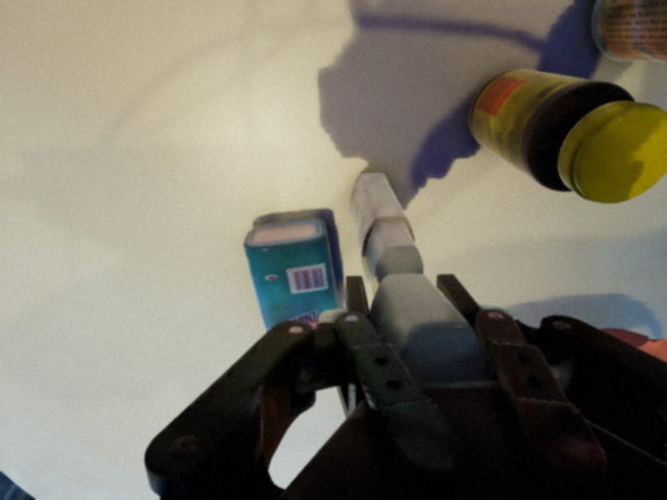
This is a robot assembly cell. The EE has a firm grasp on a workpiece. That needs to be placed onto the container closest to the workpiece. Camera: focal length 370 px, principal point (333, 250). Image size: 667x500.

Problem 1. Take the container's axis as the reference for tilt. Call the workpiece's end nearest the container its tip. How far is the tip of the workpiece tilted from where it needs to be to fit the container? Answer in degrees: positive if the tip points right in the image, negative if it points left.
-5°
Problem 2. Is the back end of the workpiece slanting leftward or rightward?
It slants rightward.
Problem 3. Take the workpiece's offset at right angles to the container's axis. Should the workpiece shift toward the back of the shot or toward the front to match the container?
Toward the back
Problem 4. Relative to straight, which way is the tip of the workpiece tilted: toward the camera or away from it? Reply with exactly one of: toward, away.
away
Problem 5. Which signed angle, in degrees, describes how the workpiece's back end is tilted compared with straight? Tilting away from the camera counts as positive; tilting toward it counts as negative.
-15°
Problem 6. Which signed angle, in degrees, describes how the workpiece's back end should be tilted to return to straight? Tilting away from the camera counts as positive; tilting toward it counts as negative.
+15°
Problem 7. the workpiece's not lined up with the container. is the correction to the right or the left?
to the right
